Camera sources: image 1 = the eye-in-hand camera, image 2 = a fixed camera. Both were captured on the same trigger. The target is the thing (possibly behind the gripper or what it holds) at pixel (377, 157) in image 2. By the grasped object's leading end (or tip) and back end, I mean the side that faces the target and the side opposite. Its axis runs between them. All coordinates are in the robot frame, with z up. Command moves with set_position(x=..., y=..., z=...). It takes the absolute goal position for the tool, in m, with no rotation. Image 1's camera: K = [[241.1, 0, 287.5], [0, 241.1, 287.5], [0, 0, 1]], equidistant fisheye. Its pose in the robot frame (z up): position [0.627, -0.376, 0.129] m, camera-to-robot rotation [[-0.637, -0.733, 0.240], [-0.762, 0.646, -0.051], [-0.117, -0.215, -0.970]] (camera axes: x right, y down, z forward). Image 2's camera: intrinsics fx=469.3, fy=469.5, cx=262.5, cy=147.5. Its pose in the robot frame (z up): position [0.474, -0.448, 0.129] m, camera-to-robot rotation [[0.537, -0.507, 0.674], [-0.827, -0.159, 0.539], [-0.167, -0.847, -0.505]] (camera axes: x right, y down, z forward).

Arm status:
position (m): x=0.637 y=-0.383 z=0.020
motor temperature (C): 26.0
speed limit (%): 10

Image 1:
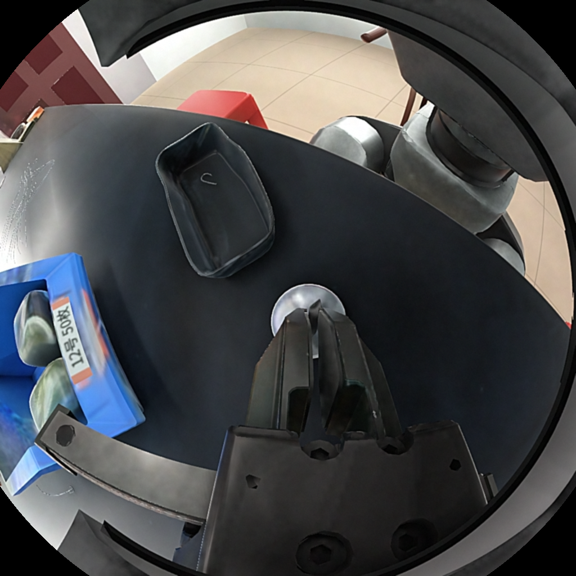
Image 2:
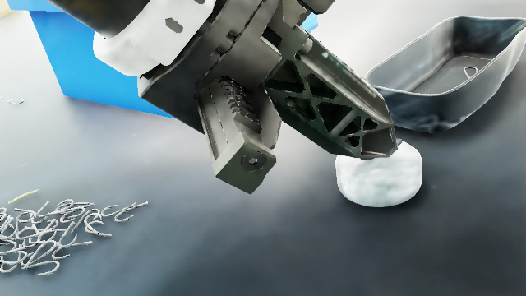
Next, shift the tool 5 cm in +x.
set_position(x=0.687, y=-0.383, z=0.020)

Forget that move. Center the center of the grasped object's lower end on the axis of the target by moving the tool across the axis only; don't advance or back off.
set_position(x=0.638, y=-0.381, z=0.020)
